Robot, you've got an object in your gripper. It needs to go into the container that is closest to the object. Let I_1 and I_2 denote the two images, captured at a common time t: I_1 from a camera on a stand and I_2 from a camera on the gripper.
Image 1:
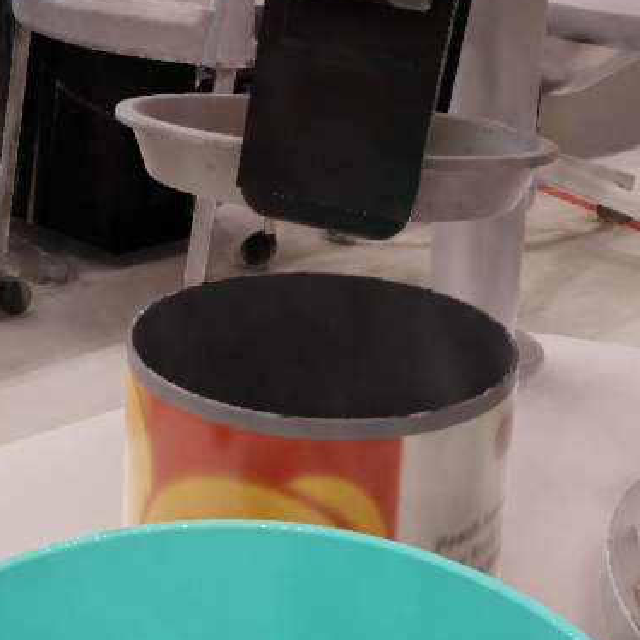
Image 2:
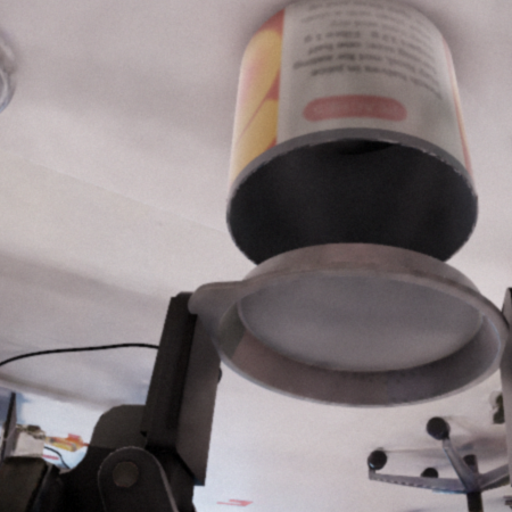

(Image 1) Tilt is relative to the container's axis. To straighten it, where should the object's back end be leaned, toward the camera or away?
It should be leaned toward the camera.
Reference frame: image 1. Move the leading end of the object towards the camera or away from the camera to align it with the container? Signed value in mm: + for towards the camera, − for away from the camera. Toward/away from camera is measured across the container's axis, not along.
-0.6
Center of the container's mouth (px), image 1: (323, 334)
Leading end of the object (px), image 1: (331, 182)
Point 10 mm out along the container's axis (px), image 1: (326, 275)
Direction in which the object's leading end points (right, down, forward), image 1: [-0.09, 0.96, 0.25]
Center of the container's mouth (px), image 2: (353, 226)
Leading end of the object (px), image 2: (359, 316)
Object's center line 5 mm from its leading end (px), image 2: (358, 336)
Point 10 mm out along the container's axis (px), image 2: (354, 260)
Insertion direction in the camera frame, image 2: [-0.05, -0.77, 0.64]
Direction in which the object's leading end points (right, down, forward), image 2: [0.04, -0.75, 0.66]
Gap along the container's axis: 25.2 mm
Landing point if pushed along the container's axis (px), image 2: (355, 225)
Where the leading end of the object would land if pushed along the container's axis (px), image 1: (323, 335)
